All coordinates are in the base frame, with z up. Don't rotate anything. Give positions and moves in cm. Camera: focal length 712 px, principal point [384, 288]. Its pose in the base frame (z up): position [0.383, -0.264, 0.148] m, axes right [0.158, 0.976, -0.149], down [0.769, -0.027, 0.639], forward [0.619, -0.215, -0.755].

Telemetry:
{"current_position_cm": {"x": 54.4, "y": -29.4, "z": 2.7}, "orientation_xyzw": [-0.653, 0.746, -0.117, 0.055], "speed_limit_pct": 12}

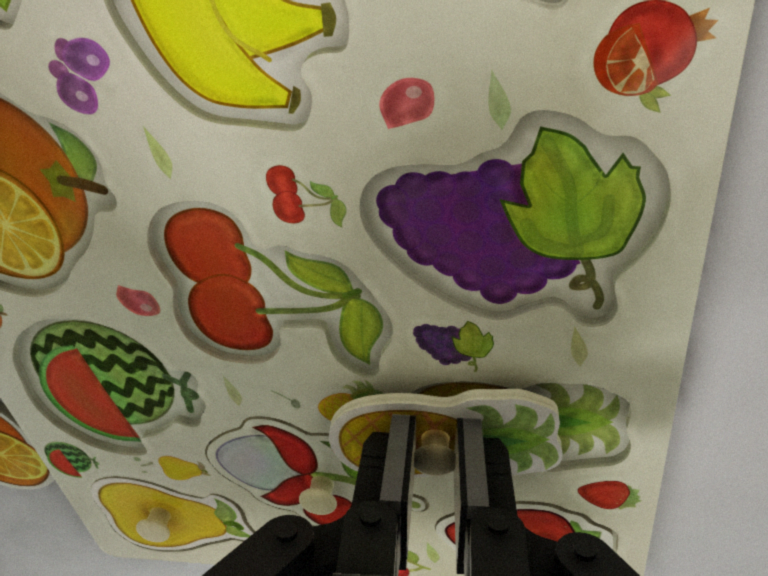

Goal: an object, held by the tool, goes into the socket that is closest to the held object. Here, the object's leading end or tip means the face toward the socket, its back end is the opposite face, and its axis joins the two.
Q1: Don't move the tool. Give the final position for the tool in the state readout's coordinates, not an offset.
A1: {"x": 54.4, "y": -29.4, "z": 2.7}
